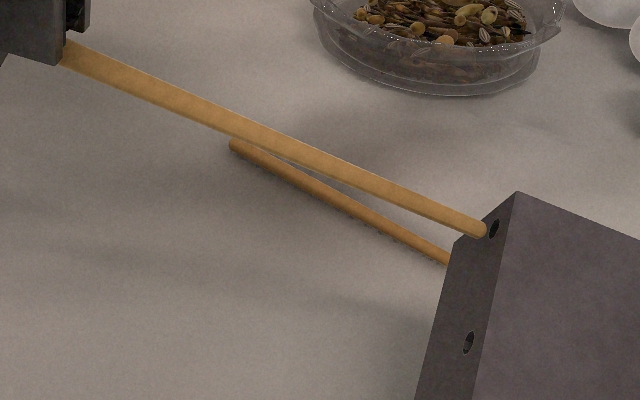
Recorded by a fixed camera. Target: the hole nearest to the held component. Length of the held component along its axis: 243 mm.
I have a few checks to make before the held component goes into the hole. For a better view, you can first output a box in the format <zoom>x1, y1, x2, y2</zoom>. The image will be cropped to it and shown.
<zoom>400, 180, 520, 300</zoom>
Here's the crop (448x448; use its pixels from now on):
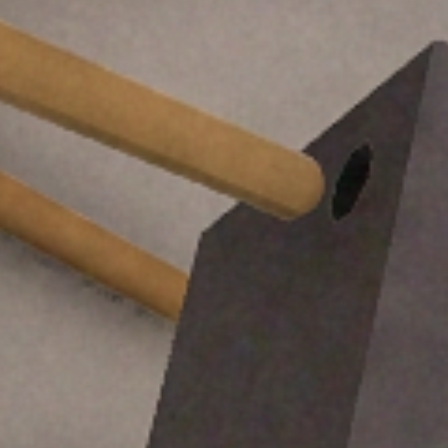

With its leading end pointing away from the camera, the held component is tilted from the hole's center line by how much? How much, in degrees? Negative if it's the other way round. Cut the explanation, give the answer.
8

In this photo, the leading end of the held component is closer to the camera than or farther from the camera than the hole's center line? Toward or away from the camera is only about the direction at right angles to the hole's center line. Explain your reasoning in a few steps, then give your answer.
Leading end at [312, 194], hole at [351, 182]
Gap along the axis ≈ 3.0 mm
Pushed straight in, it lands at [351, 210]
Its miss has a component of 10.6 px closer to the camera
Scale that way ≈ 4.48 px/mm
Offset = 10.6 / 4.48 = 2.4 mm
Answer: closer

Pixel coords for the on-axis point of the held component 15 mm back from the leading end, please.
[131, 117]

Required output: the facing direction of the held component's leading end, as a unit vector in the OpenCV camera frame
[0.91, 0.38, 0.19]

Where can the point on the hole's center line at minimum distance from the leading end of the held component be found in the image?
[313, 166]

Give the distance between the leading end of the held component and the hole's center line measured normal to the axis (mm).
3.0
